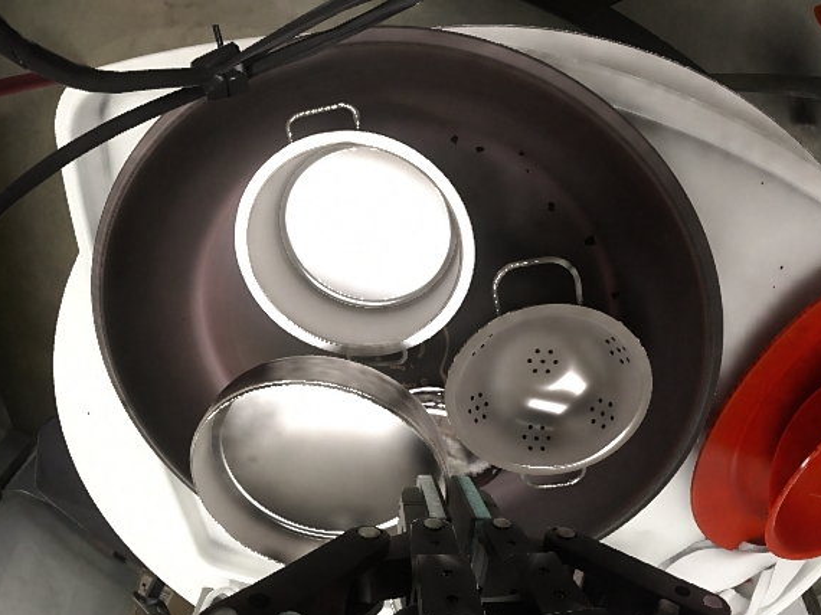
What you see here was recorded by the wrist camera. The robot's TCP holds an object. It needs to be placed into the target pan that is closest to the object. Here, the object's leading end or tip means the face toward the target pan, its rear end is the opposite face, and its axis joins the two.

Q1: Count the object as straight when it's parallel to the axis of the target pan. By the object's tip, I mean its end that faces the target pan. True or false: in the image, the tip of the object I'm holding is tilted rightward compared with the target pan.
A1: False

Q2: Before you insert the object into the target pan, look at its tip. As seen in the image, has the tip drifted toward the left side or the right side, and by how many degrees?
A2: The left side, 5 degrees

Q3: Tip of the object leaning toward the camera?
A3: No

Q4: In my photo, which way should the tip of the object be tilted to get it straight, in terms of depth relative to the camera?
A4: Toward the camera

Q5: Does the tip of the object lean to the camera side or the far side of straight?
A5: It leans to the far side, by 8°.

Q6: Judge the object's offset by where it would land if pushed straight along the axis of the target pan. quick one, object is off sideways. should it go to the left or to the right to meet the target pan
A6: to the right
